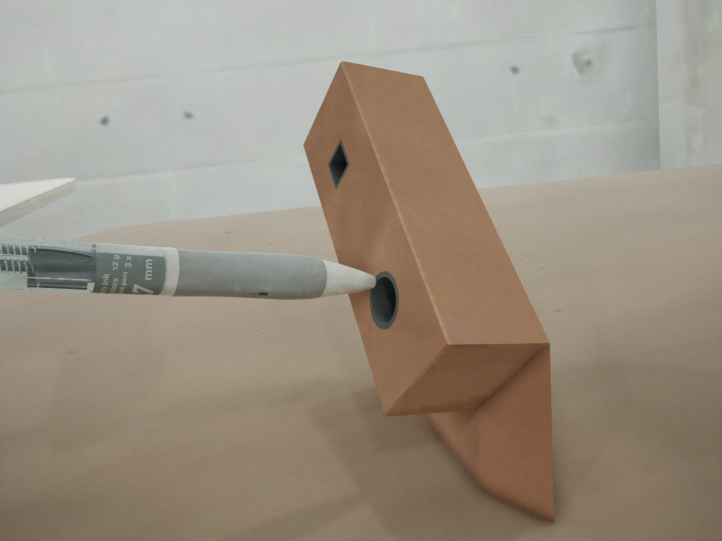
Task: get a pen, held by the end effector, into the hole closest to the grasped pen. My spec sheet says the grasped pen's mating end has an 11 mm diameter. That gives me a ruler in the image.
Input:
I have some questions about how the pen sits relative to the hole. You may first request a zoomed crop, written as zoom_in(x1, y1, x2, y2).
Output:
zoom_in(230, 140, 440, 350)
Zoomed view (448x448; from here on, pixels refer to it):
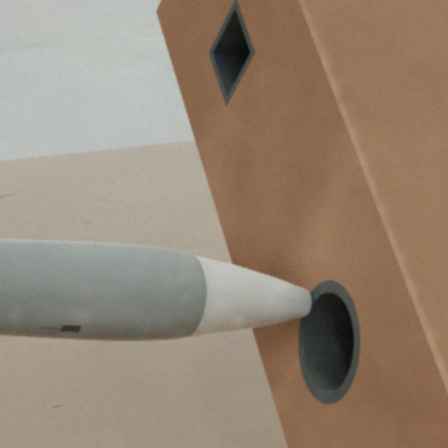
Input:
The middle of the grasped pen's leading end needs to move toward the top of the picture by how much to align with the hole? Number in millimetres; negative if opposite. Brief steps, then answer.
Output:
Leading end at [305, 302], hole at [328, 342]
Gap along the axis ≈ 0.3 mm
Pushed straight in, it lands at [307, 302]
Its miss has a component of 38.6 px toward the top of the picture
Scale that way ≈ 8.45 px/mm
Offset = 38.6 / 8.45 = 4.6 mm
Answer: -4.6
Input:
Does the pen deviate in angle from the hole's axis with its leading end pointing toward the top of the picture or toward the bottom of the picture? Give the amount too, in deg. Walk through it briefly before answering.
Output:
Leading end at [305, 302]
30 mm back along its center line: [69, 290]
If it were straight, that would be at [66, 295]
The difference has a component of 4.9 px toward the top of the picture
At about 9.06 px/mm, that's 4.9 / 9.06 = 0.5 mm
Its rear end leans asin(0.5 / 30) = 1° that way, so its leading end points toward the bottom of the picture
Answer: down, 1°
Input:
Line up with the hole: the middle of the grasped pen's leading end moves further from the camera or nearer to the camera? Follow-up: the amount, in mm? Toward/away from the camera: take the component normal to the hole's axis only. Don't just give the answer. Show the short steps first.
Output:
Leading end at [305, 302], hole at [328, 342]
Gap along the axis ≈ 0.3 mm
Pushed straight in, it lands at [307, 302]
Its miss has a component of 21.6 px further from the camera
Scale that way ≈ 4.11 px/mm
Offset = 21.6 / 4.11 = 5.3 mm
Answer: nearer, 5.3 mm
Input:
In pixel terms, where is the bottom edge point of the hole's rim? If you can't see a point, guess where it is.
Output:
[326, 392]
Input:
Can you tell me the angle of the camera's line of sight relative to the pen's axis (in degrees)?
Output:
60°
